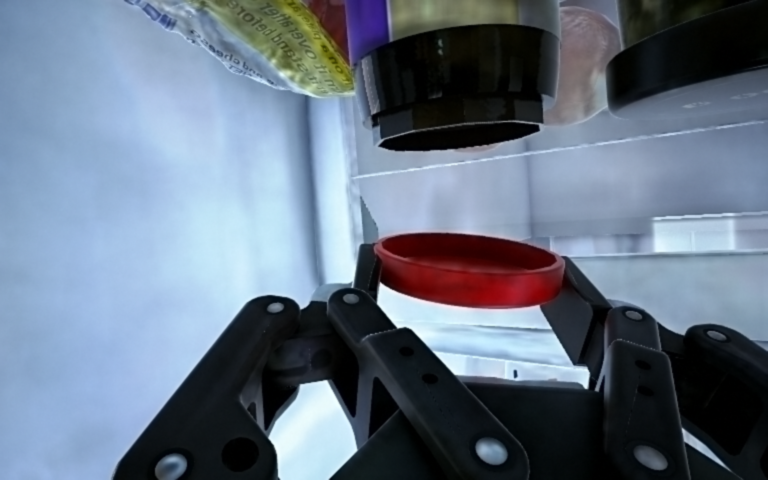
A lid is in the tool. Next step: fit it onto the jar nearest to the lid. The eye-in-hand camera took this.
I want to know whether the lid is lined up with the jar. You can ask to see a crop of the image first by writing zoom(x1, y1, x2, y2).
zoom(280, 20, 630, 370)
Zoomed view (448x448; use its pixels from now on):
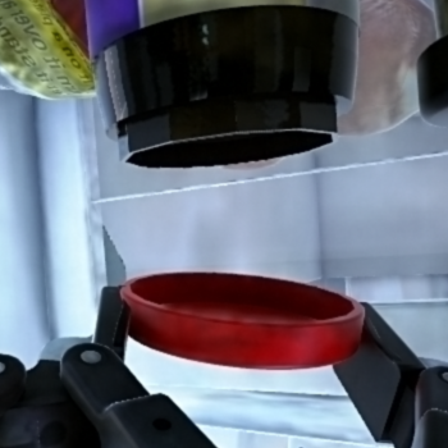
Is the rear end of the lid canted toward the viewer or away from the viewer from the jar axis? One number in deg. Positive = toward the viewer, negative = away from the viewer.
-6
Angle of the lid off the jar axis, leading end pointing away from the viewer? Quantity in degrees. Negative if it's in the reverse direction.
-6
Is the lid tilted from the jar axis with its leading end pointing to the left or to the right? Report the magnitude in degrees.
right, 9 degrees
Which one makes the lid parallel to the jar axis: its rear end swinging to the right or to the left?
right
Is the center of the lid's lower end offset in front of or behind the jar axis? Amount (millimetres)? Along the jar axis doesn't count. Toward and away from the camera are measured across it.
Hard to tell from this view: somewhere between 4 mm in front and 6 mm behind. A closer look or another angle would help.
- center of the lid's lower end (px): [238, 292]
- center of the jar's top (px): [227, 152]
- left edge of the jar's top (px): [121, 163]
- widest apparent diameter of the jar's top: 219 px
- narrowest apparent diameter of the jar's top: 32 px
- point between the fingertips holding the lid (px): [226, 318]
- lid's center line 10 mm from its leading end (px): [235, 328]
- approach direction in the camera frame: [-0.08, -0.99, -0.06]
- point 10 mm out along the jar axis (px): [229, 189]
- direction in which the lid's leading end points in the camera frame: [0.05, -0.98, -0.19]
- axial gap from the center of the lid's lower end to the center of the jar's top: 38 mm
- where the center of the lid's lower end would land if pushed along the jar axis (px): [228, 151]
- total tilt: 11 degrees
